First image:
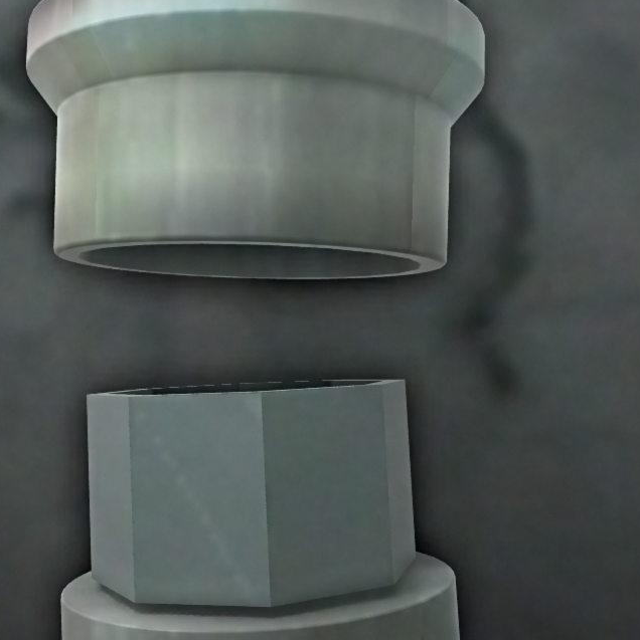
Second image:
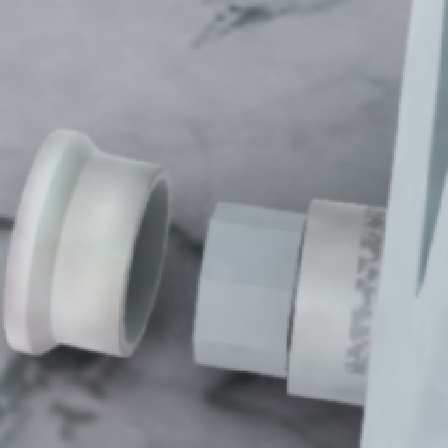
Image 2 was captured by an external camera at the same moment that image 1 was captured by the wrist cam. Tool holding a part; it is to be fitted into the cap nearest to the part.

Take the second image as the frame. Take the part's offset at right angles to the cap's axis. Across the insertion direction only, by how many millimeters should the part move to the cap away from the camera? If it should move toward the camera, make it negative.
-1.3 mm
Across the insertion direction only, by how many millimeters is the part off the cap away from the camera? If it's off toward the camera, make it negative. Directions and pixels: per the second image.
+1.3 mm
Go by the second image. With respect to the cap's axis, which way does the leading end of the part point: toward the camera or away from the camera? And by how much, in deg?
3° toward
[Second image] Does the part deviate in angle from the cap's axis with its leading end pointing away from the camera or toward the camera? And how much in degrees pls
3° toward
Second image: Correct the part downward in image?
No
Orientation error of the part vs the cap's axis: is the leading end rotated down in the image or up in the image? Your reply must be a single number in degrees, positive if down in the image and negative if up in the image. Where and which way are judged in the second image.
+4
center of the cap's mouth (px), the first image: (250, 263)
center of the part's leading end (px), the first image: (247, 385)
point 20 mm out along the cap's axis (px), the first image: (242, 537)
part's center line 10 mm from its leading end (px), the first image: (254, 521)
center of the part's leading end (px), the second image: (206, 281)
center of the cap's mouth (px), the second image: (147, 261)
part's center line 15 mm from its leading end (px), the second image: (307, 296)
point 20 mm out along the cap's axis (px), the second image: (279, 289)
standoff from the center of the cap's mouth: 9.1 mm
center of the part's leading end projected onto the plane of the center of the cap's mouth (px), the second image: (147, 268)
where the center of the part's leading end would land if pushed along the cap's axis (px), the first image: (251, 265)
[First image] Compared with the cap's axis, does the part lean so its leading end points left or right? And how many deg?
5° left
